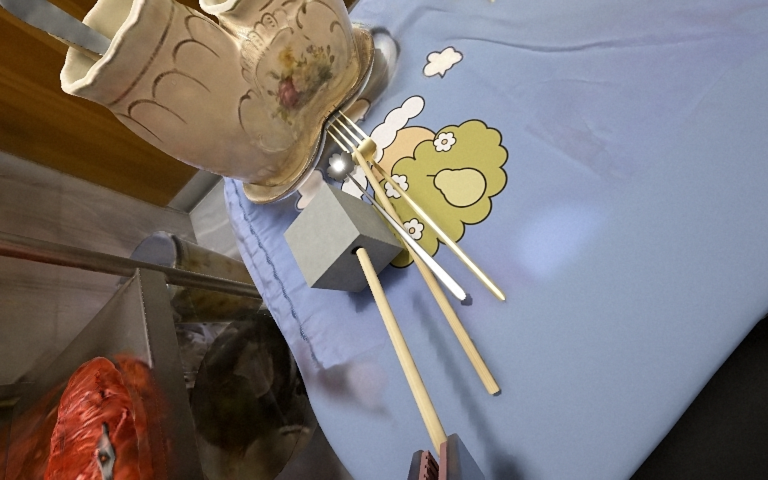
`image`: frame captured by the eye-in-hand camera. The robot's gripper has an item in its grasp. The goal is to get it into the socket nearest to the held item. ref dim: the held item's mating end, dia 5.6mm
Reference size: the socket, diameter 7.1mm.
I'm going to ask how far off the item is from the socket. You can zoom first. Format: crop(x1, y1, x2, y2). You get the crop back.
crop(300, 180, 400, 280)
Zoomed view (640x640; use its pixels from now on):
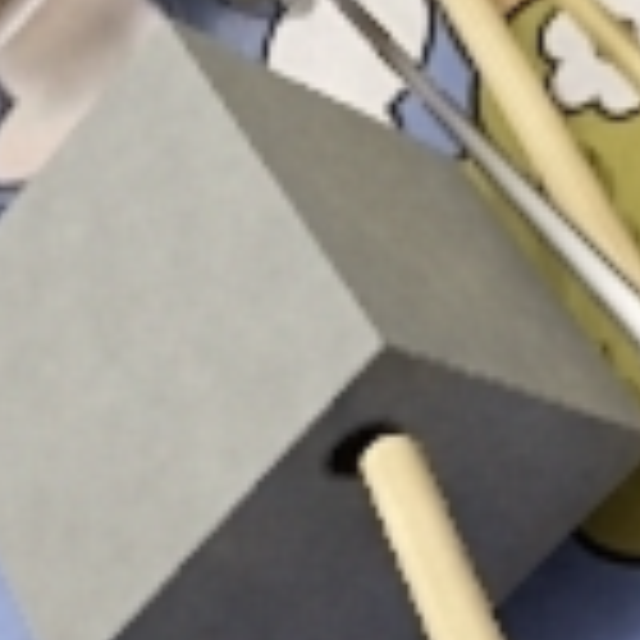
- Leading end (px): [386, 448]
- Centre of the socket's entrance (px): [361, 450]
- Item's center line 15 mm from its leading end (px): [444, 586]
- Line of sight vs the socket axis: 58°
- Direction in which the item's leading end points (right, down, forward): [-0.37, -0.76, 0.53]
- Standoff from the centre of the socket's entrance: 10 mm
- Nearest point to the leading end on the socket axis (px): [408, 523]
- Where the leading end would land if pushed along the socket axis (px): [337, 373]
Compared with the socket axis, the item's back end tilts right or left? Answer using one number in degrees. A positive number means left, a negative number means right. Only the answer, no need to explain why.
9
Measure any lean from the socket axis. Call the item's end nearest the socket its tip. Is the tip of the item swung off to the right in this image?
Yes.
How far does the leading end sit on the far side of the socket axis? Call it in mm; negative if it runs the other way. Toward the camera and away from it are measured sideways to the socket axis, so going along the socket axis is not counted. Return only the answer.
-13
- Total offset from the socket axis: 14 mm
